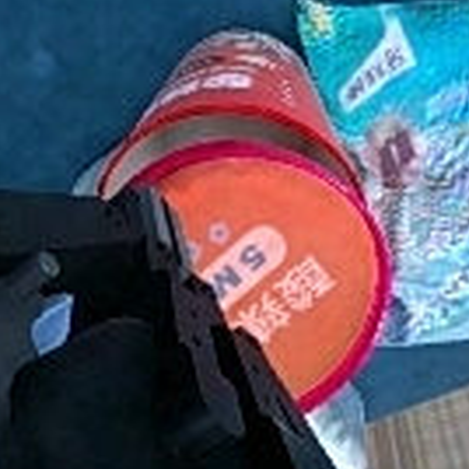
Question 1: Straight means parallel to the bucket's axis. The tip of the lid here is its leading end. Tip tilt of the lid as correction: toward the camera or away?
As correction, the tip should be tilted 11° toward the camera.

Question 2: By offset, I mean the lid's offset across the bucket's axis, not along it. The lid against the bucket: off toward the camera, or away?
away

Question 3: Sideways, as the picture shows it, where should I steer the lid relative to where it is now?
Further left

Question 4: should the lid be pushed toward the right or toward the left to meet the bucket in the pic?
toward the left

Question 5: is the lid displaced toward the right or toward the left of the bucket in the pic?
toward the right

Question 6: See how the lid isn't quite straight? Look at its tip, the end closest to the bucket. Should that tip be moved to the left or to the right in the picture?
Right

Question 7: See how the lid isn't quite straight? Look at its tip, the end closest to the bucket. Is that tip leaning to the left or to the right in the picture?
Left
